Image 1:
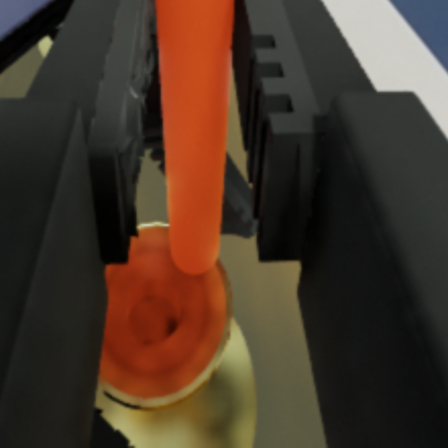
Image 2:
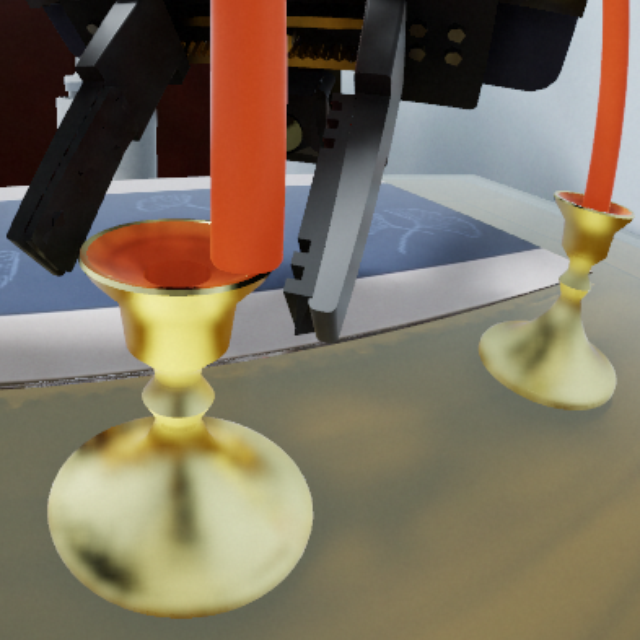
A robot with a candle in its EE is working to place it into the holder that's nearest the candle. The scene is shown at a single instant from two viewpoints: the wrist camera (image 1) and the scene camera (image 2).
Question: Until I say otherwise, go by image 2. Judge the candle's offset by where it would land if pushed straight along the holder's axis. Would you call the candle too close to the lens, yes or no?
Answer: Yes

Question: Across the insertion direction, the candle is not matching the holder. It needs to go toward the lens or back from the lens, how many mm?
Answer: Back from the lens, 7.8 mm.

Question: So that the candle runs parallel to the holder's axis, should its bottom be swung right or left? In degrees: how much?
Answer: left, 1.6°

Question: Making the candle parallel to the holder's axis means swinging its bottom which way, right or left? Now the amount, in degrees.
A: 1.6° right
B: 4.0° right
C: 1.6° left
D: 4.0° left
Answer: C

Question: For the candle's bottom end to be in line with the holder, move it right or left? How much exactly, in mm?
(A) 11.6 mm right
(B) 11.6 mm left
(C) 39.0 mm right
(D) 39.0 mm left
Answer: B

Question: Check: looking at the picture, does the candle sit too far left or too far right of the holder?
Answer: Too far right

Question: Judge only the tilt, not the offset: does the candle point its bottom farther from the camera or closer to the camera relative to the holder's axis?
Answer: closer
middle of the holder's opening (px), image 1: (154, 301)
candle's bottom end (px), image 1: (194, 249)
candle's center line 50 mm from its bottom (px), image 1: (195, 126)
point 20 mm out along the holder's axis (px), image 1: (157, 261)
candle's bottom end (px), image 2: (246, 263)
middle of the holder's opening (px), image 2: (177, 247)
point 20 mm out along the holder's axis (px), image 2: (178, 133)
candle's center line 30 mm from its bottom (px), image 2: (248, 71)
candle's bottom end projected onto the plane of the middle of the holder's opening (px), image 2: (246, 266)
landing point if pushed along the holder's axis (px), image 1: (194, 250)
